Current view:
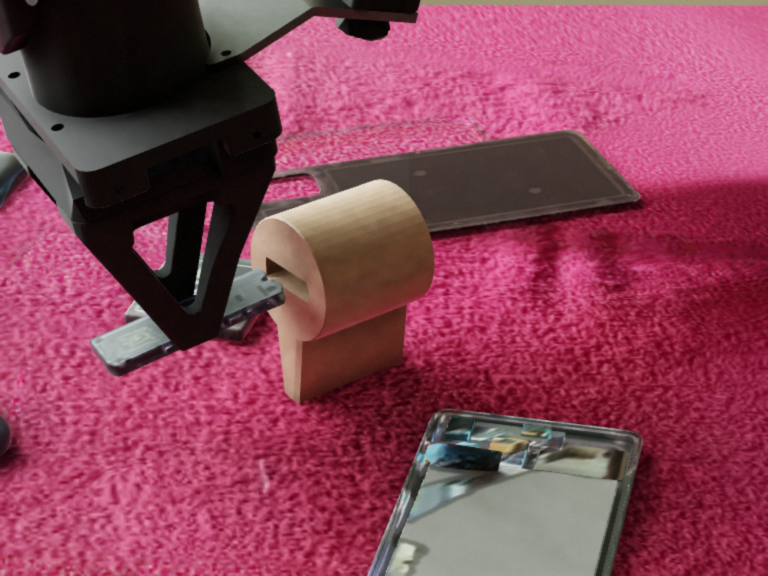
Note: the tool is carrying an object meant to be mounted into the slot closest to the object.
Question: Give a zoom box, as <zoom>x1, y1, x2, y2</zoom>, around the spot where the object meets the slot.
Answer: <zoom>60, 170, 340, 450</zoom>
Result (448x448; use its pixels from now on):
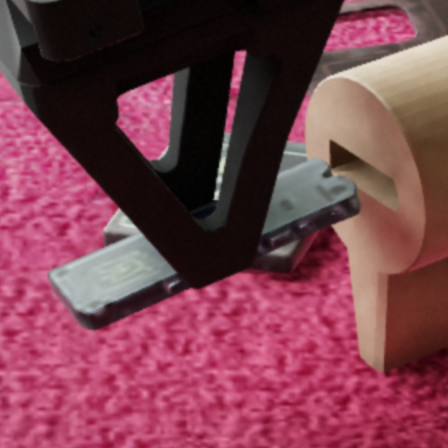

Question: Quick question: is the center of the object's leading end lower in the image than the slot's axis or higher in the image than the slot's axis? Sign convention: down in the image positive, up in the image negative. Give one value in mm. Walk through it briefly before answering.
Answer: Leading end at [346, 180], slot at [363, 176]
Gap along the axis ≈ 4.2 mm
Pushed straight in, it lands at [362, 174]
Its miss has a component of 1.6 px up in the image
Scale that way ≈ 4.65 px/mm
Offset = 1.6 / 4.65 = 0.3 mm
Answer: -0.3

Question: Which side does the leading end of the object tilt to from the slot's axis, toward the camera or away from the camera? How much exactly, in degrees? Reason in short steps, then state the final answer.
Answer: If it were straight, the object would be seen about 60° from end-on
It's seen about 76° from end-on
Its rear end leans 76 - 60 = 16° away from the camera, so its leading end points toward the camera
Answer: toward, 16°

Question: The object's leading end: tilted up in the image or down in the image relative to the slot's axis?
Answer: up

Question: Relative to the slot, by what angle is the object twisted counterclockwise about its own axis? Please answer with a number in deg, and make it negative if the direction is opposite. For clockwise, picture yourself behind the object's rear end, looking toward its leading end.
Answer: 3

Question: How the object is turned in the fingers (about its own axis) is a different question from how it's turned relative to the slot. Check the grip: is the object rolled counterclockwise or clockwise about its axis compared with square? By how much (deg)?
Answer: counterclockwise, 4°

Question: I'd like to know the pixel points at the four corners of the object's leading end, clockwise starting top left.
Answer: [327, 154], [362, 189], [366, 207], [331, 172]

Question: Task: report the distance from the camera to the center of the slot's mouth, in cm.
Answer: 74.6 cm

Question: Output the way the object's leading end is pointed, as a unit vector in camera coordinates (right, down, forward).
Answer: [0.87, -0.39, 0.29]

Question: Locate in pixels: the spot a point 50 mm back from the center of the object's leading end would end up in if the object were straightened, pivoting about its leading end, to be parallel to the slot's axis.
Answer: [149, 252]

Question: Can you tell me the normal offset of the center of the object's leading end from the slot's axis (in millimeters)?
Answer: 0.5 mm
